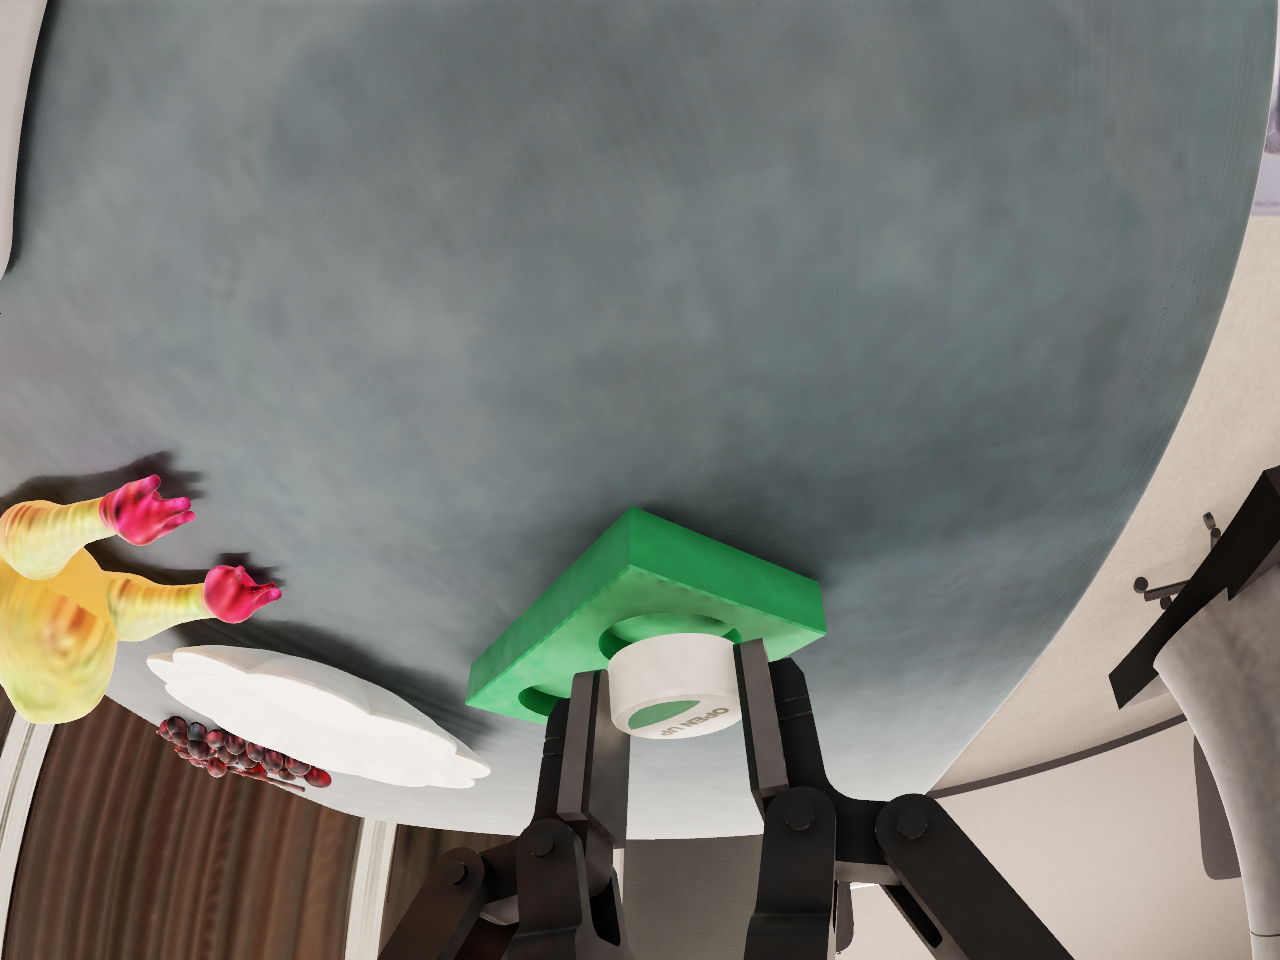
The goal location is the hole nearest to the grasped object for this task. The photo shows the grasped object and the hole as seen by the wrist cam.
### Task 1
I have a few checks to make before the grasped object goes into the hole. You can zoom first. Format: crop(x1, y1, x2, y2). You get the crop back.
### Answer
crop(530, 500, 810, 780)
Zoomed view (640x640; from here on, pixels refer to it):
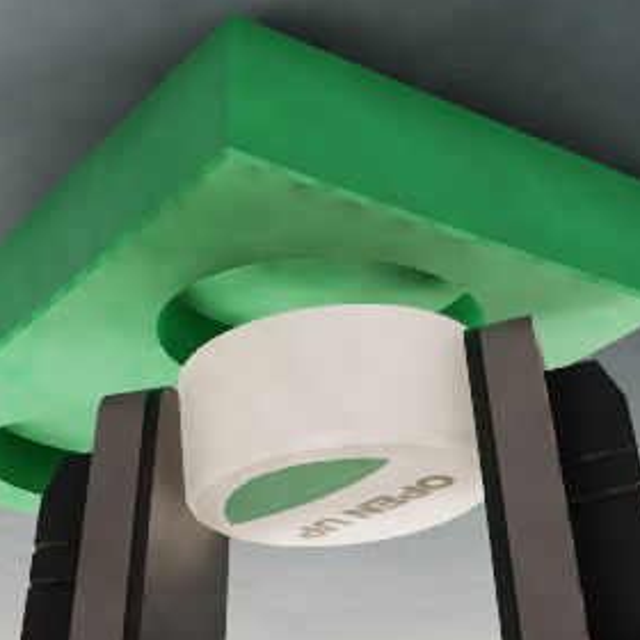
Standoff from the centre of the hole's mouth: 8.9 mm
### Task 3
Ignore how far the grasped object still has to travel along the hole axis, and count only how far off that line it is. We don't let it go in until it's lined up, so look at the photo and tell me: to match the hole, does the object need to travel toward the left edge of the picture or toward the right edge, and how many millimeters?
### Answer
Toward the left edge, 1.2 mm
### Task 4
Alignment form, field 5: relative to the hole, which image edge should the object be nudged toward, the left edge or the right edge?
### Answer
Left edge
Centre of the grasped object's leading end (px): [332, 375]
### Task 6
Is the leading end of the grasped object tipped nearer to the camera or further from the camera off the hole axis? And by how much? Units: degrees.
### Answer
Further, 1°
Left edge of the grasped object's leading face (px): [179, 386]
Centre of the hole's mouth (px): [321, 335]
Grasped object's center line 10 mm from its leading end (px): [341, 464]
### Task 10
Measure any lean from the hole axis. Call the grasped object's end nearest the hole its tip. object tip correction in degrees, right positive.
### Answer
5
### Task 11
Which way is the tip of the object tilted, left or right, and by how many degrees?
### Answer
Left, 5 degrees
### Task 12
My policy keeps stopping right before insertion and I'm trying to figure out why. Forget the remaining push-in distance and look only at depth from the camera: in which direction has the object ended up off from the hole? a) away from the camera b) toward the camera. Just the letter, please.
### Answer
b
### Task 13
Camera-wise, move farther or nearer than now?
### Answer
Farther
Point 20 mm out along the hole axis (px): [321, 503]
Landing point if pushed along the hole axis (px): [331, 298]
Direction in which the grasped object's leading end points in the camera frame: [-0.06, -0.73, 0.68]
